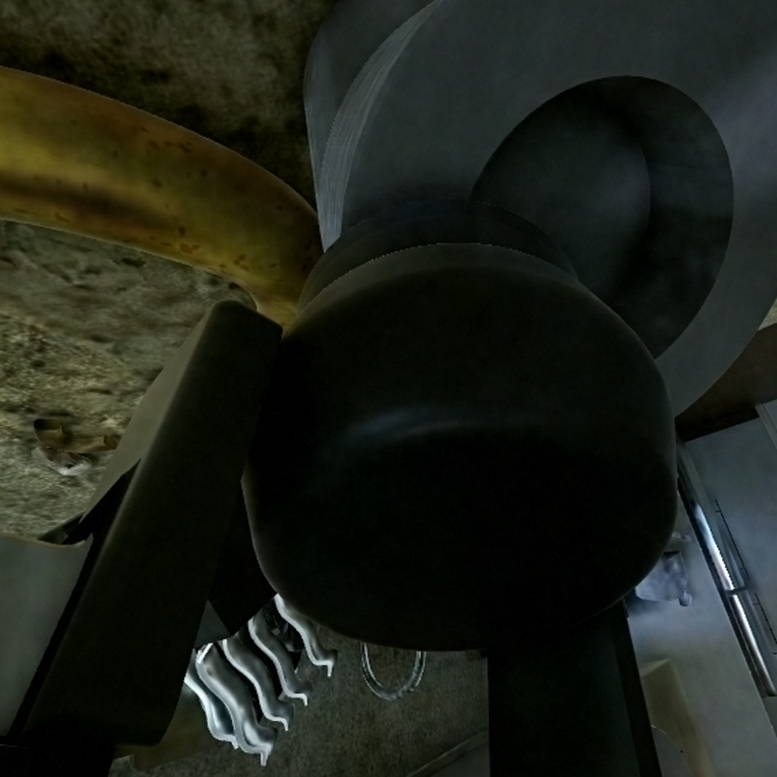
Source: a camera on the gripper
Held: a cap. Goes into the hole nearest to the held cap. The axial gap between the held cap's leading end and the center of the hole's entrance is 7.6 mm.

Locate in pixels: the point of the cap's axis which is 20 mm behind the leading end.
(451, 424)
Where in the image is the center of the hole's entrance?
(599, 258)
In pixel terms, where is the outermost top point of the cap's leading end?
(445, 197)
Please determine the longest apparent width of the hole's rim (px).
338
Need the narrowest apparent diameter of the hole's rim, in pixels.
257
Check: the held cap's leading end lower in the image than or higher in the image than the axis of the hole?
Lower
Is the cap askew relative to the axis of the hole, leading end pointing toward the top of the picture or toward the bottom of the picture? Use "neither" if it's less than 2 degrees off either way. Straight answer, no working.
Up
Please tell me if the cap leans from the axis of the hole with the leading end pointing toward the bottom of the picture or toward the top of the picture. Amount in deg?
12 degrees up
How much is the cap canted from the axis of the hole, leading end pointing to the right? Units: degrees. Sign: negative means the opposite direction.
12
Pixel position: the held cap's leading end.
(441, 342)
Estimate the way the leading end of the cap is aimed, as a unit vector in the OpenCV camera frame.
[-0.06, -0.66, 0.75]
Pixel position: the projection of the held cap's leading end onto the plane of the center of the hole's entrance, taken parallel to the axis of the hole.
(430, 327)
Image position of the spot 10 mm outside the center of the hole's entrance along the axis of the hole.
(631, 272)
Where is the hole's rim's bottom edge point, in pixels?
(578, 394)
